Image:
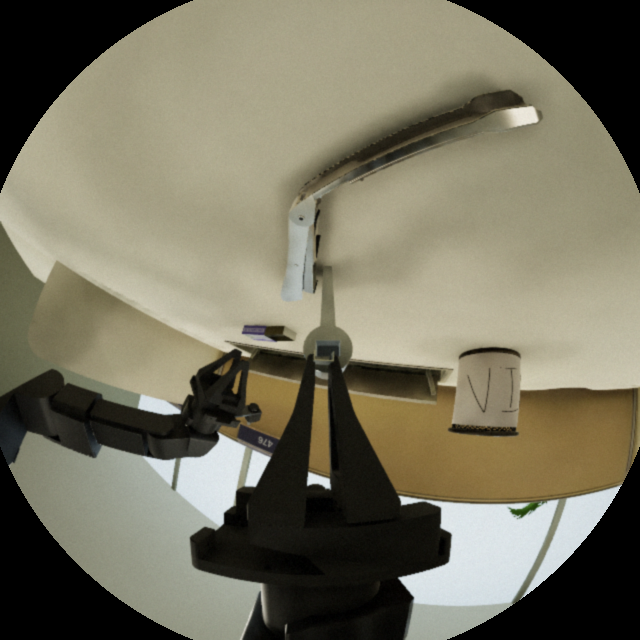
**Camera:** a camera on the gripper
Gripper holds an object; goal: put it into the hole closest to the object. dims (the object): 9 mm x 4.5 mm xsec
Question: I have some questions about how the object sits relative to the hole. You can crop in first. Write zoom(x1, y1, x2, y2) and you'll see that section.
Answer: zoom(270, 310, 370, 410)
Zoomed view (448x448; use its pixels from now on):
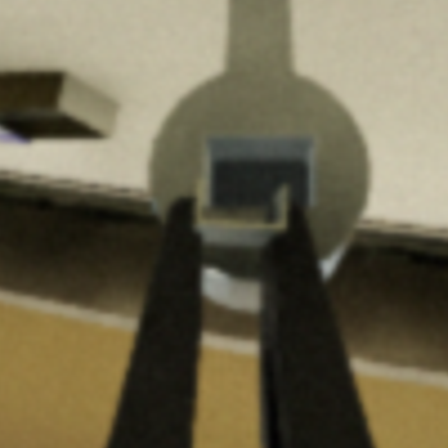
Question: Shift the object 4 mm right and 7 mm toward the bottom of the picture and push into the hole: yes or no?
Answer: No. That move goes the wrong way. Tilt the object's rear end 3° left and 5° toward the top of the picture, pivoting on its leading end. Roll it 3° counterclockwise, as seen from its rear end. Shift the object 4 mm right and 7 mm toward the top of the picture. Then guide it straight in.
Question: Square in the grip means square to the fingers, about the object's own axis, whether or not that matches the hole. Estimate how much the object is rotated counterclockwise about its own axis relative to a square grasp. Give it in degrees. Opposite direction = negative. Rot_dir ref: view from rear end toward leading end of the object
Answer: -2
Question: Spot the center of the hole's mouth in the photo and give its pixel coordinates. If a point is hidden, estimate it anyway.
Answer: [259, 171]
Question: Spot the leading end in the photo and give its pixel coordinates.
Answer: [230, 226]
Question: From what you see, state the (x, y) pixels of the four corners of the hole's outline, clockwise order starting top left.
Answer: [205, 136], [313, 136], [314, 207], [205, 207]
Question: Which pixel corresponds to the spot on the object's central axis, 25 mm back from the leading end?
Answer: [242, 204]
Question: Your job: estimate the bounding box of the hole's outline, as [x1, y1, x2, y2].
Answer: [205, 136, 314, 207]
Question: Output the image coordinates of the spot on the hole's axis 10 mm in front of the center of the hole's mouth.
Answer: [261, 151]
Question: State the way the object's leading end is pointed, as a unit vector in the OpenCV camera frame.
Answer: [-0.04, 0.25, 0.97]
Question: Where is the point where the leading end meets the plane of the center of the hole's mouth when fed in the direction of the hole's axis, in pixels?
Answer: [230, 227]
